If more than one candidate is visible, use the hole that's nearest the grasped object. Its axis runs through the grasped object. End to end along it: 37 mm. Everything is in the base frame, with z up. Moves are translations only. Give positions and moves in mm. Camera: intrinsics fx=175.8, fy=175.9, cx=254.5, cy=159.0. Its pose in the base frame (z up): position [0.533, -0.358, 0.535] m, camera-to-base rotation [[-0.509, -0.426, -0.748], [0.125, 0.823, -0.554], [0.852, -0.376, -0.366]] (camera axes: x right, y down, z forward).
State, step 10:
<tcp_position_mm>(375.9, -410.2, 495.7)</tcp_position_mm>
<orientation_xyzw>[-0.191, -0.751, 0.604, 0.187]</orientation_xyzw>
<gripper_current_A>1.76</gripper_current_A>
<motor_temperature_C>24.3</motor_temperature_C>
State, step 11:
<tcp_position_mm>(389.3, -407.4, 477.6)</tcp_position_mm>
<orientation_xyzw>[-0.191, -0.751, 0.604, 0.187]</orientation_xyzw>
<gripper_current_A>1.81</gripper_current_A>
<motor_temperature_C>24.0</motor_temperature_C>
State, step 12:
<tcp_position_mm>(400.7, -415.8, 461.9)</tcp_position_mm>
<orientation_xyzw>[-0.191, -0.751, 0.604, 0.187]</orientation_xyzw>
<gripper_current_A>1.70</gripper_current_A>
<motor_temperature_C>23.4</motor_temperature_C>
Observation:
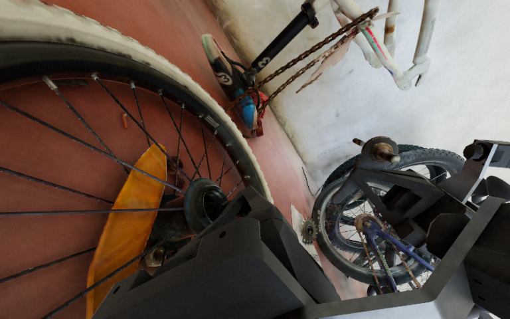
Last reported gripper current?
1.70 A
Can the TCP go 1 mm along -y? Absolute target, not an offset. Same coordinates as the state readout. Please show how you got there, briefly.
Now at (400.7, -415.8, 461.9)
Move by (0.0, -1.0, 0.0)
x: 400.7 + 0.0 = 400.7
y: -415.8 - 1.0 = -416.8
z: 461.9 + 0.0 = 461.9
=> (400.7, -416.8, 461.9)
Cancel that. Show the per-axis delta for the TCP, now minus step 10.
(24.8, -5.6, -33.8)
